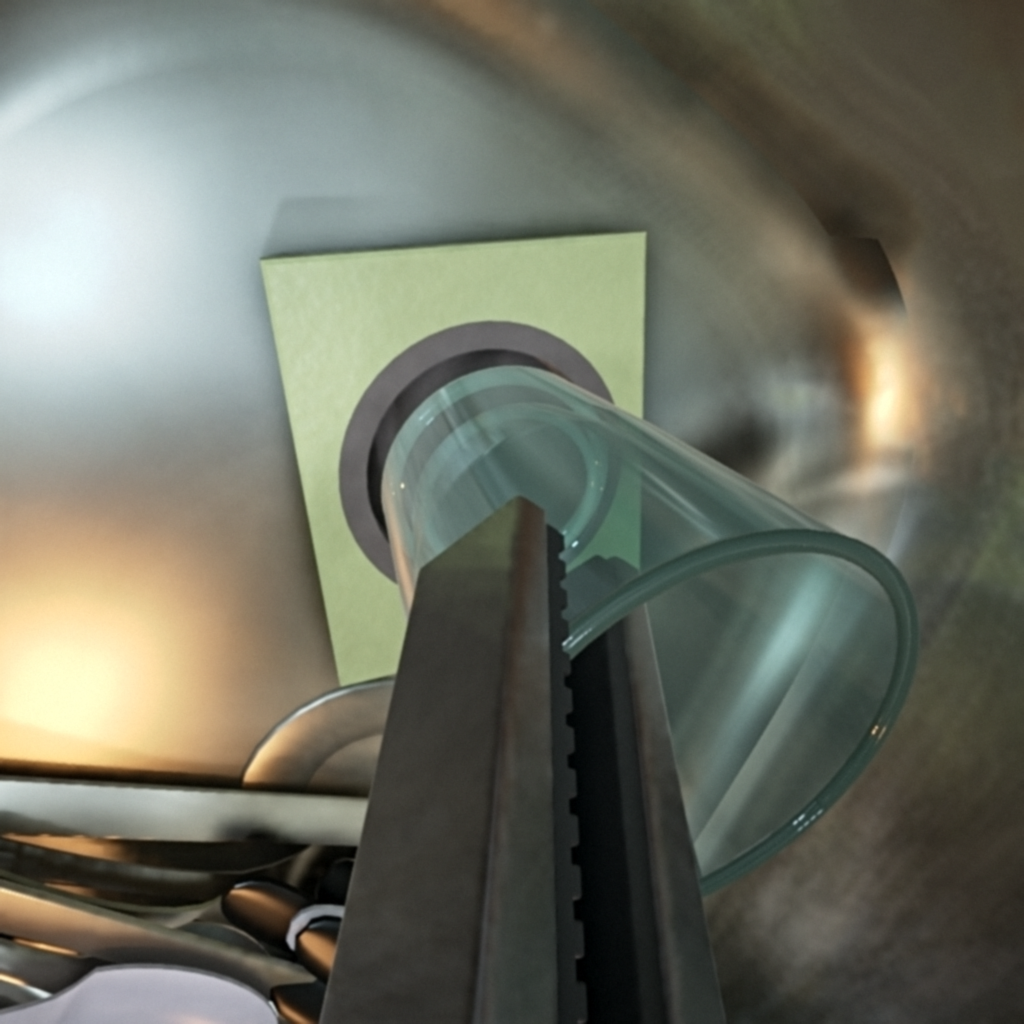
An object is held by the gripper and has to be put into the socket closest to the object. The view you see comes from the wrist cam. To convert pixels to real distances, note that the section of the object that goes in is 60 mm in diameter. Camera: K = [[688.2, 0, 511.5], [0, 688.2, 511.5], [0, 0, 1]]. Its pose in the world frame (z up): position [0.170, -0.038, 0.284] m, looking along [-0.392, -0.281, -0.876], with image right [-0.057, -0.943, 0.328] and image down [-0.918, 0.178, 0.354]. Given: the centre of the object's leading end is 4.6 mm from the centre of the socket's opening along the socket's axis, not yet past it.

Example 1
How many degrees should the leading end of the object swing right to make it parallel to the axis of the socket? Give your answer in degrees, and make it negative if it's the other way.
0.9
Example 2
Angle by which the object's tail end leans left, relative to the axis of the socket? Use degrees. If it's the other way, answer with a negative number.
-0.9
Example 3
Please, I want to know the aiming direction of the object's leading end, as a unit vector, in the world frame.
[0.13, 0.01, -0.99]
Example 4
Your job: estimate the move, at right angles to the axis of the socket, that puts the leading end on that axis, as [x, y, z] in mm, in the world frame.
[0.0, 0.5, 0.0]
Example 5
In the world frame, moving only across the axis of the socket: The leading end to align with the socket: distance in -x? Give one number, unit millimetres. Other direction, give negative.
0.0
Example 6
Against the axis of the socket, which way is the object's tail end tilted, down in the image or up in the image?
down
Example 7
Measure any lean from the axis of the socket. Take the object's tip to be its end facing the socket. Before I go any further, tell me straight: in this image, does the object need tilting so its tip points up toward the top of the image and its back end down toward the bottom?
No
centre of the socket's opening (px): (489, 472)
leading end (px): (497, 477)
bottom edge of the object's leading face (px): (493, 574)
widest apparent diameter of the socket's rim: 245 px
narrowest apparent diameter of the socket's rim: 221 px
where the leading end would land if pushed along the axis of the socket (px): (491, 472)
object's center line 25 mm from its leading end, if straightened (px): (533, 513)
